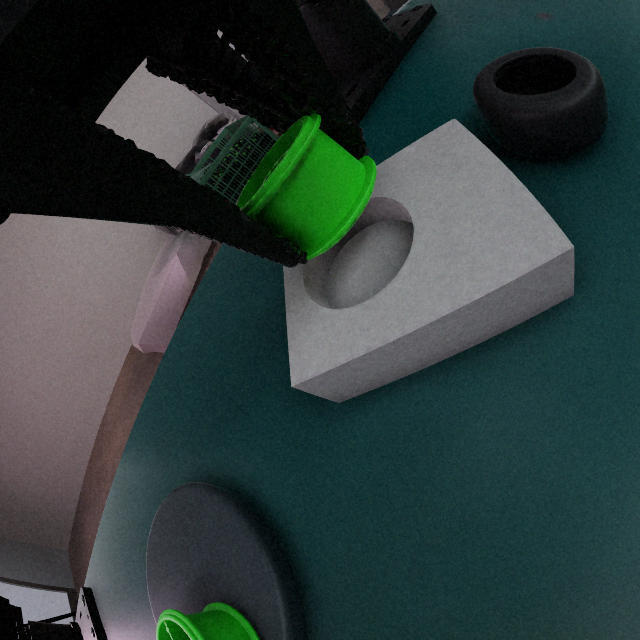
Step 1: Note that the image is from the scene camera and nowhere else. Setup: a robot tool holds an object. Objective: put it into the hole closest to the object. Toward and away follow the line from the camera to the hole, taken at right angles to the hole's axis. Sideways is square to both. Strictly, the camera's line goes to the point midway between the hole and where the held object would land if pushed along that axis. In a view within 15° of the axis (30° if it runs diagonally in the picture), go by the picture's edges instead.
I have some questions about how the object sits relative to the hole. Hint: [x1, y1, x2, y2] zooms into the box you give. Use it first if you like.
[180, 120, 480, 420]
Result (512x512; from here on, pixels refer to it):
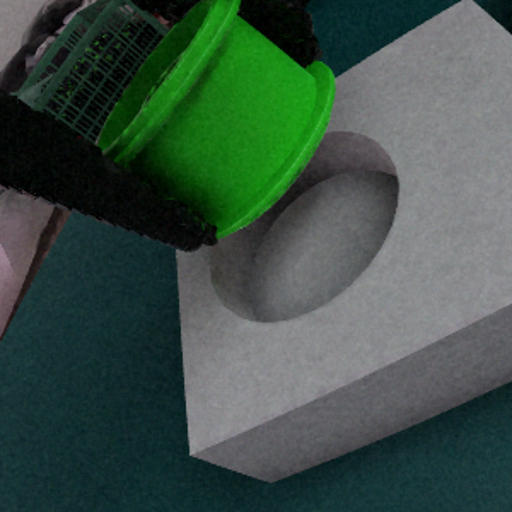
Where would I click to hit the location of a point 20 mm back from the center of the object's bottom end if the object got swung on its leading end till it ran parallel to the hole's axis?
[175, 72]
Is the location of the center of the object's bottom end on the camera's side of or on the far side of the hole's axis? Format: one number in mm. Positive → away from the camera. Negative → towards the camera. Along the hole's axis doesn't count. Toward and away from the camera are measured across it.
2.5
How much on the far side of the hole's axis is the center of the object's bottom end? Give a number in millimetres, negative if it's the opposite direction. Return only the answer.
2.5
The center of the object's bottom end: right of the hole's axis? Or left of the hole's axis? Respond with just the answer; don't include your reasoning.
right
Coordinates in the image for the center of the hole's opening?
[295, 219]
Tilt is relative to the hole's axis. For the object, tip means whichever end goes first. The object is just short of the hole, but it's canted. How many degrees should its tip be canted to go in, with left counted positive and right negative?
+7°
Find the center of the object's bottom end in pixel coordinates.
[262, 153]
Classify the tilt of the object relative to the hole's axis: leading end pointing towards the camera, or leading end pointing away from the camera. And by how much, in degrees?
towards, 11 degrees
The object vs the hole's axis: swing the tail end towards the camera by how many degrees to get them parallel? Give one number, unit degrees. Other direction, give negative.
11
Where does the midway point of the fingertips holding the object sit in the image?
[247, 147]
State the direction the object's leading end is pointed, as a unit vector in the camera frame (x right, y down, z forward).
[0.76, 0.41, 0.51]
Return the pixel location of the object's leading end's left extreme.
[198, 236]
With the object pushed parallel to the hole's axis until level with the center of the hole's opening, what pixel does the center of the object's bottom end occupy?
[305, 196]
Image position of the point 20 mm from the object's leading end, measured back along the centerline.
[160, 80]
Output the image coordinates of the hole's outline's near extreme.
[354, 281]
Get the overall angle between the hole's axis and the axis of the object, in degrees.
13 degrees
